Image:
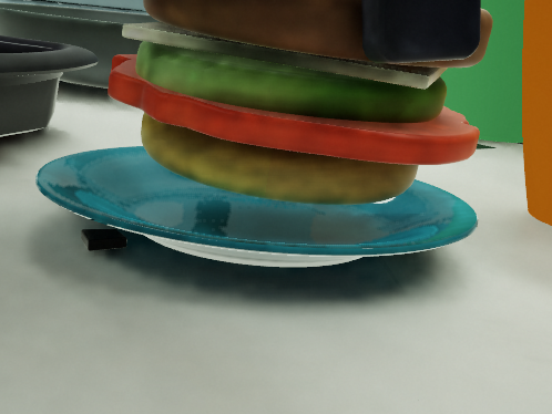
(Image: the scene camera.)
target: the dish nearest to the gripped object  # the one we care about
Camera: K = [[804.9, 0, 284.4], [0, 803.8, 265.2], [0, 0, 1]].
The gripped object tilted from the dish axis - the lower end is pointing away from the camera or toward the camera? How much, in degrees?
Away, 3.4°
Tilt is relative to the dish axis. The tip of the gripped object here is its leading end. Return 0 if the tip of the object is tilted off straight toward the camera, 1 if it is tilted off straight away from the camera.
1
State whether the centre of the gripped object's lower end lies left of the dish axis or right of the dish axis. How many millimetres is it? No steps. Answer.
Right, 3.7 mm
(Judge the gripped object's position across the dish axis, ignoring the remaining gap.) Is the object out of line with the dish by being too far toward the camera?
Yes
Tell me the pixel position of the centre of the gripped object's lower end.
[277, 168]
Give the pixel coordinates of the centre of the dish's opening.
[259, 185]
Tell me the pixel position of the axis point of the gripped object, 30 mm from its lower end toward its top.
[298, 33]
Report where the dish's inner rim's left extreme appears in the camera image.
[63, 165]
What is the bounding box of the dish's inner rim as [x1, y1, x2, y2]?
[57, 148, 457, 241]
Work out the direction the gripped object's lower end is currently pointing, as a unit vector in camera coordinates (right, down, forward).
[-0.15, 0.92, 0.36]
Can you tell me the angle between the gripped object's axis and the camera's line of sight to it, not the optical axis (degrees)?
75.9°
